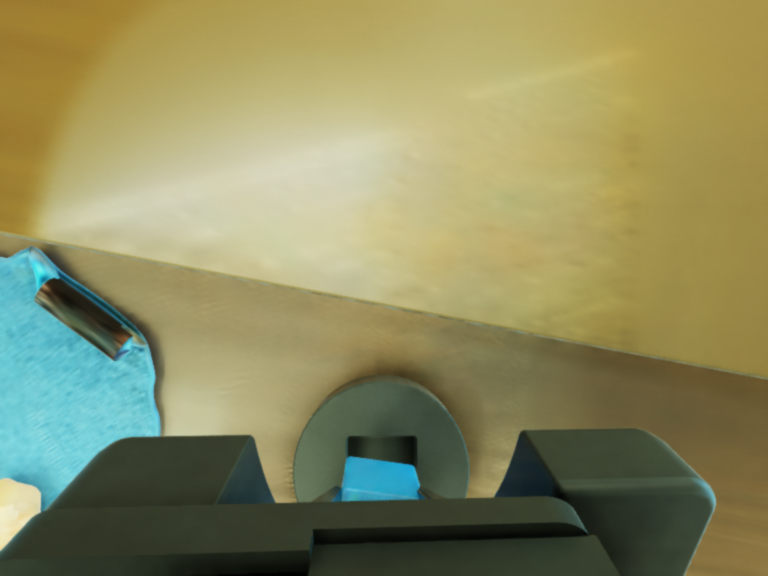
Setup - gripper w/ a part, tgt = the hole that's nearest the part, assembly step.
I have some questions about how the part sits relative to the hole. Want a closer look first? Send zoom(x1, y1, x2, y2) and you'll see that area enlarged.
zoom(290, 400, 430, 540)
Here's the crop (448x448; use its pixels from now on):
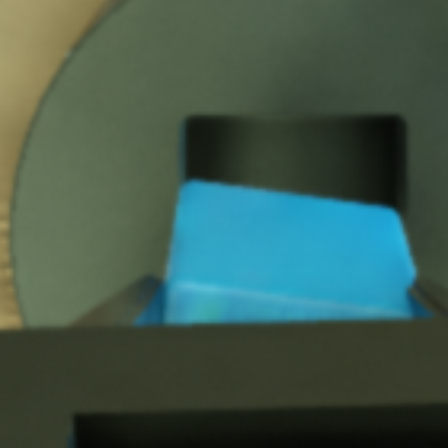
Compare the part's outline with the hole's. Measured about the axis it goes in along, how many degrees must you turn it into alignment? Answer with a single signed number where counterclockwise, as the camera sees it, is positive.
+9 degrees
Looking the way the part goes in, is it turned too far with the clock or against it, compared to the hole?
With it
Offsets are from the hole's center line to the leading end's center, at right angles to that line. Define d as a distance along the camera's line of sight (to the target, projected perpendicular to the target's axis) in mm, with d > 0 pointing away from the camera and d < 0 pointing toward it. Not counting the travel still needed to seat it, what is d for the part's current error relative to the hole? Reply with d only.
1.6
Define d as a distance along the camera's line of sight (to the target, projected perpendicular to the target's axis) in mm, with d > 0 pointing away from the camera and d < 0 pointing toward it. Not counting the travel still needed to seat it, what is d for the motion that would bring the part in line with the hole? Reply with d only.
-1.6
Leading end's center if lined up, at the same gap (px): (295, 286)
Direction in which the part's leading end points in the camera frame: [-0.04, 0.07, 1.00]
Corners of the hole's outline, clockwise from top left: (179, 115), (407, 114), (408, 341), (177, 343)
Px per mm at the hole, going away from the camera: 6.9
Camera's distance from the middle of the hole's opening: 19.3 cm
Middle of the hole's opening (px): (293, 228)
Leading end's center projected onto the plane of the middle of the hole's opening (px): (275, 239)
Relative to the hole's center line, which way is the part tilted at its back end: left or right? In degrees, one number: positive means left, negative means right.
-1
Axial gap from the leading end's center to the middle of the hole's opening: 17.6 mm
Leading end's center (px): (275, 299)
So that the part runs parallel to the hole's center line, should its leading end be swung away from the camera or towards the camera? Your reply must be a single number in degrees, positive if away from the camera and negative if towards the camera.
0
